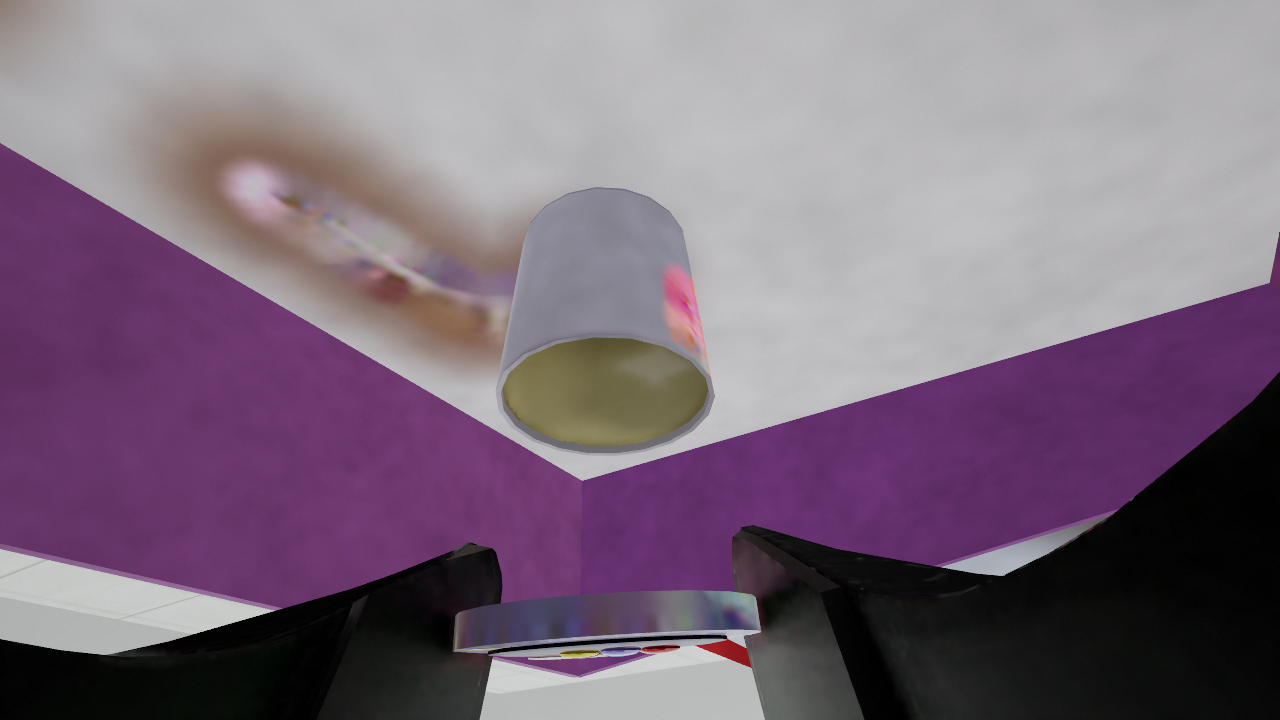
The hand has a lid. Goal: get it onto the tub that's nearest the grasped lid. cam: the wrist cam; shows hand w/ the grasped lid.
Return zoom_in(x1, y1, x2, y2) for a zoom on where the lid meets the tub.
zoom_in(320, 280, 750, 710)
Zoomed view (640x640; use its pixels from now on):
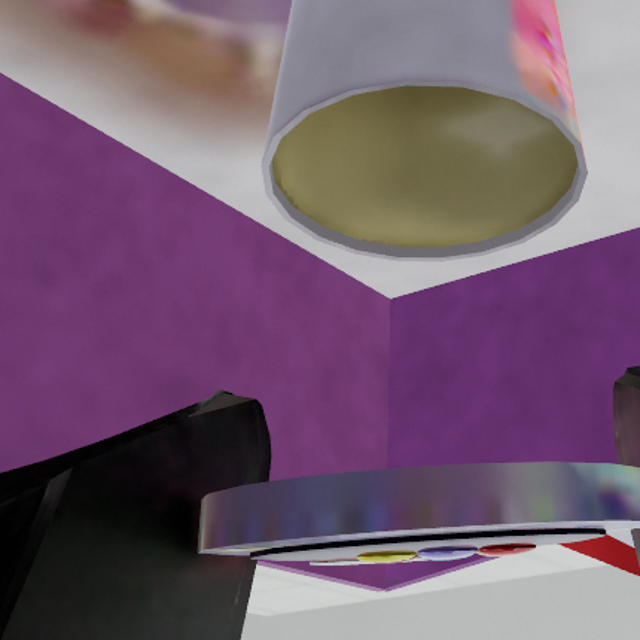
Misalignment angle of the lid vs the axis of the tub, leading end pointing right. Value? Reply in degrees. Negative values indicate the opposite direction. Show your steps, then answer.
Leading end at [428, 490]
10 mm back along its center line: [432, 594]
If it were straight, that would be at [429, 592]
The difference has a component of 2.9 px right
At about 9.71 px/mm, that's 2.9 / 9.71 = 0.3 mm
Its tail end leans asin(0.3 / 10) = 2° that way, so its leading end points left
Answer: -2
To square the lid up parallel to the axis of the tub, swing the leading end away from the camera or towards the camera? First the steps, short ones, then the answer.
If it were straight, the lid would be seen about 75° from end-on
It's seen about 85° from end-on
Its tail end leans 85 - 75 = 10° away from the camera, so its leading end points towards the camera
Answer: away
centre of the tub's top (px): [426, 184]
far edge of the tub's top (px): [426, 236]
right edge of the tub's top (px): [529, 183]
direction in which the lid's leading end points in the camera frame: [-0.06, -0.89, 0.45]
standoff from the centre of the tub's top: 39.9 mm
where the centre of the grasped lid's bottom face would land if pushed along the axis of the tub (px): [427, 184]
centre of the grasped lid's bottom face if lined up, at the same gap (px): [427, 490]
